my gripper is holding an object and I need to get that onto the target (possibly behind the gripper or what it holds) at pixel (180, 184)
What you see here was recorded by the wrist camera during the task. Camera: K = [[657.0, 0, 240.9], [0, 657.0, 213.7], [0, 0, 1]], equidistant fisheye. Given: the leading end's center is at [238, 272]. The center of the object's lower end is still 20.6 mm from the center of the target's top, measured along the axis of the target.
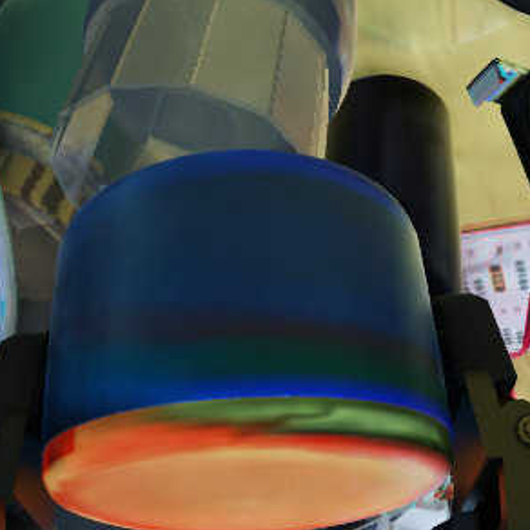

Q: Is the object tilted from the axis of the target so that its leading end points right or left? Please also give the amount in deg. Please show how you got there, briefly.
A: Leading end at [238, 272]
30 mm back along its center line: [246, 435]
If it were straight, that would be at [209, 434]
The difference has a component of 35.3 px right
At about 6.48 px/mm, that's 35.3 / 6.48 = 5.4 mm
Its tail end leans asin(5.4 / 30) = 10° that way, so its leading end points left
Final answer: left, 10 degrees

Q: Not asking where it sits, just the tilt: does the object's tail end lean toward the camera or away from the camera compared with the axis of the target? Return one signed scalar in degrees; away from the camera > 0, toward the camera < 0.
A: -3

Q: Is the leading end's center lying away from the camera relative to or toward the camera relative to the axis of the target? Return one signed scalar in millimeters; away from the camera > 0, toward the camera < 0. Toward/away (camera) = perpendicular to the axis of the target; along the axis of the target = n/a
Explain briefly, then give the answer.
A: Leading end at [238, 272], target at [180, 184]
Gap along the axis ≈ 20.6 mm
Pushed straight on, it lands at [254, 182]
Its miss has a component of 18.3 px toward the camera
Scale that way ≈ 3.15 px/mm
Offset = 18.3 / 3.15 = 5.8 mm
Final answer: -5.8

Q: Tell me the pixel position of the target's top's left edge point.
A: [47, 156]

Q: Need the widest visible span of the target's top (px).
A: 278 px

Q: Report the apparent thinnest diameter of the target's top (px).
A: 172 px

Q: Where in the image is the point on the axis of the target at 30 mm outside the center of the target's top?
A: [147, 316]

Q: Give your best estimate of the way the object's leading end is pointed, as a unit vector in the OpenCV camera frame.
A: [-0.04, -0.79, 0.62]

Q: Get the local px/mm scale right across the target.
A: 5.0
